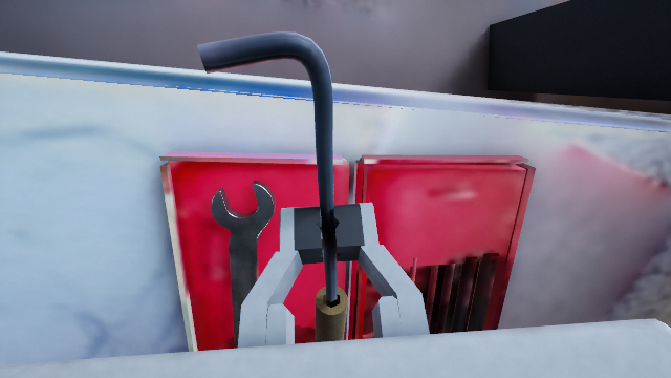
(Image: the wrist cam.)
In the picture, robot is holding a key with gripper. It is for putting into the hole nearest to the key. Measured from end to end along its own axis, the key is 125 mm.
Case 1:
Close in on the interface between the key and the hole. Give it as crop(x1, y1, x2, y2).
crop(270, 240, 380, 350)
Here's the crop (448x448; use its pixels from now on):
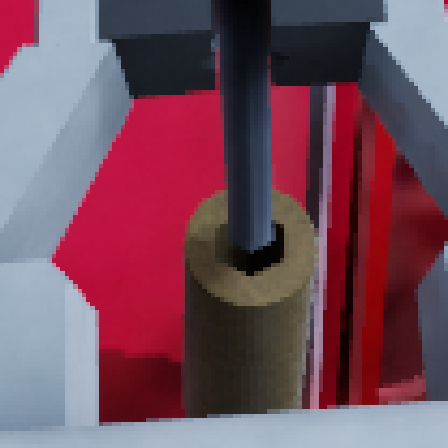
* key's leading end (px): (251, 229)
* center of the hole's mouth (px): (251, 242)
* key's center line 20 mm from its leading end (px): (245, 136)
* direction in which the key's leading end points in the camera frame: [0.02, 0.75, 0.66]
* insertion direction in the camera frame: [-0.04, 0.77, 0.64]
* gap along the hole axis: 6.1 mm
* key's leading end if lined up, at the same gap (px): (252, 216)
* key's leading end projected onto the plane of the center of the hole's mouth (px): (249, 256)
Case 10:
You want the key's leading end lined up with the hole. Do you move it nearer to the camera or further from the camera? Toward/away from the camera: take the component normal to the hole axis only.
further
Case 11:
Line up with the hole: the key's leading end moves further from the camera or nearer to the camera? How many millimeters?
1.9 mm further
